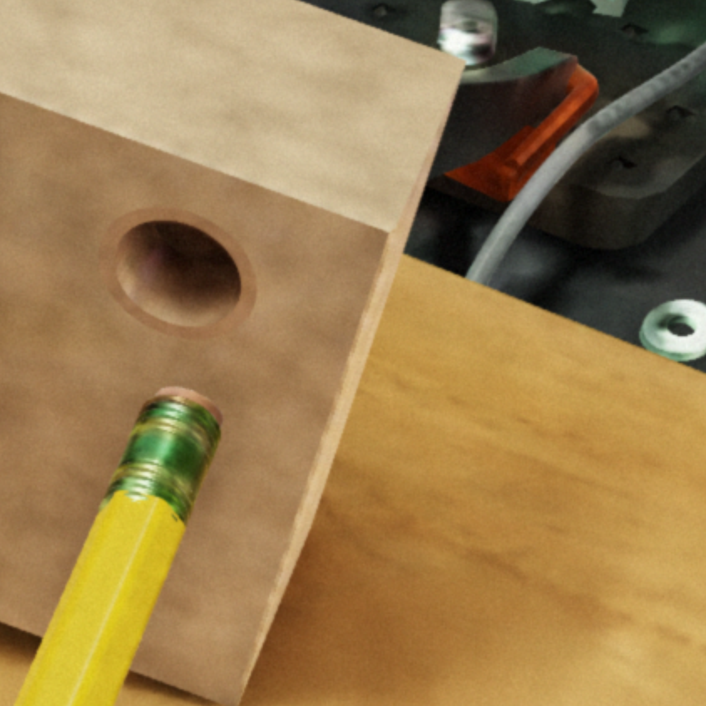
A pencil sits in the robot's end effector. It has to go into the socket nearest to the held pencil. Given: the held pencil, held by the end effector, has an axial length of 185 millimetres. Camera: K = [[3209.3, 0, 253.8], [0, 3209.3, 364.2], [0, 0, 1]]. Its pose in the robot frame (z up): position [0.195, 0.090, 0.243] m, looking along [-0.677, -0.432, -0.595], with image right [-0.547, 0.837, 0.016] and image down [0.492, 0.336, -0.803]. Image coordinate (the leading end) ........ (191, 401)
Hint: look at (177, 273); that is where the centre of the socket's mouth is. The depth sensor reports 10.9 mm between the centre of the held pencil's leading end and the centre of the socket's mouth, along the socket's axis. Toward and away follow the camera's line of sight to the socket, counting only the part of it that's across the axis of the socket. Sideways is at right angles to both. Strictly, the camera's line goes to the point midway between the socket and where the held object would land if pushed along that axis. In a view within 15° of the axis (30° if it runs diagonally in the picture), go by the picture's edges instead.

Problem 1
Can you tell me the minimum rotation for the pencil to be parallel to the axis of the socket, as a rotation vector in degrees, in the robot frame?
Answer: [1, -4, 0]

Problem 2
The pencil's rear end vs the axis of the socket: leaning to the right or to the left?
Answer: Right

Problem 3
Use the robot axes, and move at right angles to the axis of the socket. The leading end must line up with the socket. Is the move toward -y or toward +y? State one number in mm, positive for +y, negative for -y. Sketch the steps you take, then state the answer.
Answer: Move to the right ≈ -7.3 mm, along [-0.29, 0.89, -0.36]
Move away from the viewer ≈ -5.6 mm, along [0.11, -0.34, -0.93]
y: -7.3 × 0.89 + -5.6 × -0.34 = -4.6 mm
Answer: -4.6

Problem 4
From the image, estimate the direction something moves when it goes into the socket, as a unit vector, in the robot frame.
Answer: [-0.95, -0.31, 0.00]

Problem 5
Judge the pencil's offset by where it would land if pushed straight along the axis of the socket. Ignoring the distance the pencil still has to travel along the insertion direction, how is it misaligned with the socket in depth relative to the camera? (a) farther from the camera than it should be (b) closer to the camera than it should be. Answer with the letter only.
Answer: a

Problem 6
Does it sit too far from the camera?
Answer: Yes.

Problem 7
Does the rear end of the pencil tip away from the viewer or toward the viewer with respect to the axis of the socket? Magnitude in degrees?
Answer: Away, 4 degrees

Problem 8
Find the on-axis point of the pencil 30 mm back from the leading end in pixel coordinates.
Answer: (107, 602)

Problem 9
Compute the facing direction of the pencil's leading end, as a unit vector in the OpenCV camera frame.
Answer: [0.26, -0.64, 0.73]

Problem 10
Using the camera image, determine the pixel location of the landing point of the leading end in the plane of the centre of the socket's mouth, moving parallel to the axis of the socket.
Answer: (220, 341)

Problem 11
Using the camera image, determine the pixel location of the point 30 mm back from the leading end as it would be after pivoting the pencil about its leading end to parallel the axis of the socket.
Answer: (104, 583)

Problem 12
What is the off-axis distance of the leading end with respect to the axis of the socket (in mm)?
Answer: 9.2 mm
